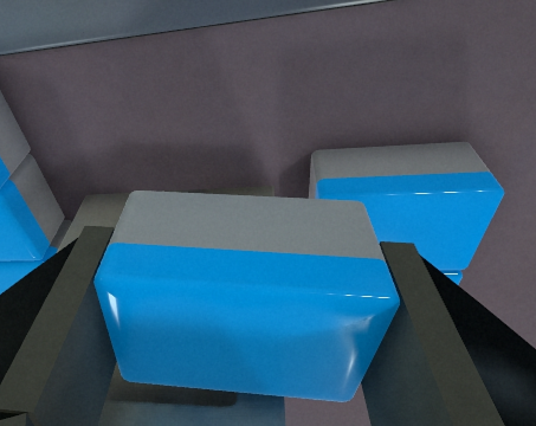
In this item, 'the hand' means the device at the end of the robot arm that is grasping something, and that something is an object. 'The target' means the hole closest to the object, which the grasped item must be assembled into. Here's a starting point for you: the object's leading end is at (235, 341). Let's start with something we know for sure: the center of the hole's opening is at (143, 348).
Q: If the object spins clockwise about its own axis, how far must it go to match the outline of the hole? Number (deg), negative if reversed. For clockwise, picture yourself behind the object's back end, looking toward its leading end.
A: 1
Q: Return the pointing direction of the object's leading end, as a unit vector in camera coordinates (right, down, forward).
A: [0.02, 0.78, 0.63]
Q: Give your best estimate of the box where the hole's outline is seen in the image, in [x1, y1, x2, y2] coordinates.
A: [34, 303, 240, 408]
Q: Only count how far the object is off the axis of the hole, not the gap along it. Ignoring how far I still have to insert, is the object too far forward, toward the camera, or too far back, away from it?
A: It's too far forward.
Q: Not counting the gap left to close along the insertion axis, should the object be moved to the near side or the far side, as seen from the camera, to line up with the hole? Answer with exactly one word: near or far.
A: far
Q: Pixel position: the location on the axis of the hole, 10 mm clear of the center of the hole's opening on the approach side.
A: (133, 328)
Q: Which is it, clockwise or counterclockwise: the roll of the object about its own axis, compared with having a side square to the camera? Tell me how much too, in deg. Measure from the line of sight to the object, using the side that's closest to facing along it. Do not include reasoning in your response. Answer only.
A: counterclockwise, 2°
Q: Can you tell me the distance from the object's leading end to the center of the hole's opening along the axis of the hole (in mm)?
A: 7 mm
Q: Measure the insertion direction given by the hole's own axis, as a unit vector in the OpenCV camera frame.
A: [0.15, 0.74, 0.66]
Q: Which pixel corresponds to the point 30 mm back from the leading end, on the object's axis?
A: (241, 257)
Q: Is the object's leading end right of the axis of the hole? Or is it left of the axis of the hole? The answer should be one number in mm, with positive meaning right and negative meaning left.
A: 23
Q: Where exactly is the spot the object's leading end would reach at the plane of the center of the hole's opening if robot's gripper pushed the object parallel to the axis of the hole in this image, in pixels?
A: (237, 355)
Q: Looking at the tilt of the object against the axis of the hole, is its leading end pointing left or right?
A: left
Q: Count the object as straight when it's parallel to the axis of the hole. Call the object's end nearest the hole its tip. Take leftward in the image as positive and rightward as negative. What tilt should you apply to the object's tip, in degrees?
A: -8°
